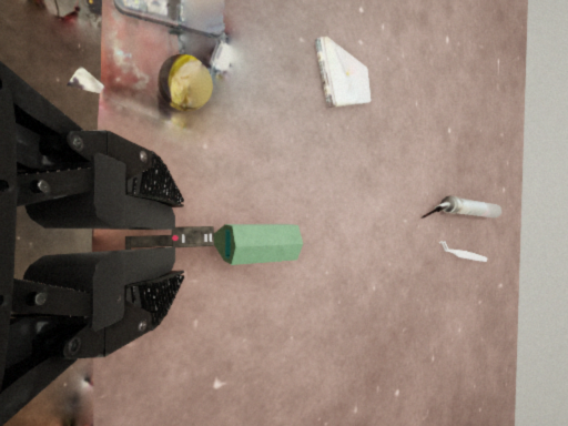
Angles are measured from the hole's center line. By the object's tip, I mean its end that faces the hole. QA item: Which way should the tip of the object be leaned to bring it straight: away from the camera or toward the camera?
The tip should be leaned 8° away from the camera.
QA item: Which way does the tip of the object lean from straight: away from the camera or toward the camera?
The tip leans 8° toward the camera.
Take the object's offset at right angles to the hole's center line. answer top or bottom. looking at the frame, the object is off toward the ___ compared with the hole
top
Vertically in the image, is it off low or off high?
High
